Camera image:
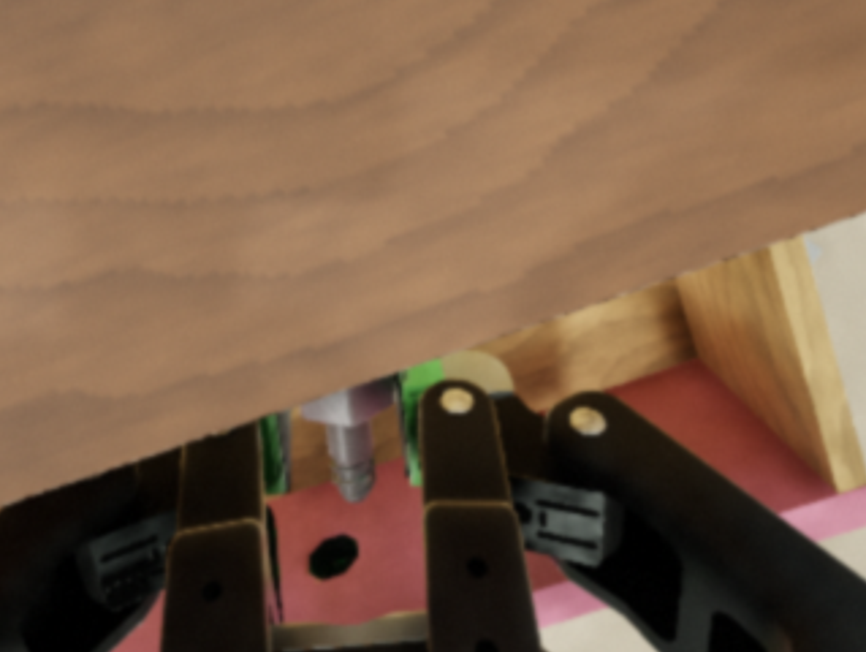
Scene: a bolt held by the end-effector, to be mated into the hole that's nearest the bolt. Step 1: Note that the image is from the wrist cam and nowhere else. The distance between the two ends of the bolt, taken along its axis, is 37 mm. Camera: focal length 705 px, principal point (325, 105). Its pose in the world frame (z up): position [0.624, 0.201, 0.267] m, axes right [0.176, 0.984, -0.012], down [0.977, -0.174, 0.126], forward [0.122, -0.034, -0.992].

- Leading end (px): (356, 495)
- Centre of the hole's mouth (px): (332, 553)
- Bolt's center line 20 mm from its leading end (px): (347, 411)
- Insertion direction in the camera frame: [0.34, 0.93, 0.15]
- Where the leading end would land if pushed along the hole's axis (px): (370, 529)
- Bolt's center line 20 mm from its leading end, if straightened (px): (324, 416)

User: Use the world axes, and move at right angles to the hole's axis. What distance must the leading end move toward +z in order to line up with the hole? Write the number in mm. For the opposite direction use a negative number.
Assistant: +3

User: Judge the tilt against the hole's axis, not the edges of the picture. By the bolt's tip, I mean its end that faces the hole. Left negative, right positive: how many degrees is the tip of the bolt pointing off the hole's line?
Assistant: -14°

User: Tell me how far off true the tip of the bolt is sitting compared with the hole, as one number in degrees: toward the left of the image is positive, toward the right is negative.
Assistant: 14°

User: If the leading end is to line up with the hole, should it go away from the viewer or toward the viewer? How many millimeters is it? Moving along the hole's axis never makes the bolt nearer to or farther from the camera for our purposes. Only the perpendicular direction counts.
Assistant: Toward, 1 mm

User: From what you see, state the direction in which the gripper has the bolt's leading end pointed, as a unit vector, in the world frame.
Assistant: [1.00, -0.07, -0.03]

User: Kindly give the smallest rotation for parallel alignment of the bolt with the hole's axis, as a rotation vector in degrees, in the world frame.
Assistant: [0, 0, 14]

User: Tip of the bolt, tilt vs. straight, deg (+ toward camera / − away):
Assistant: -4°

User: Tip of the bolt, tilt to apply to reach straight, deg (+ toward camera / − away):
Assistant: 4°
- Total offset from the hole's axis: 10 mm
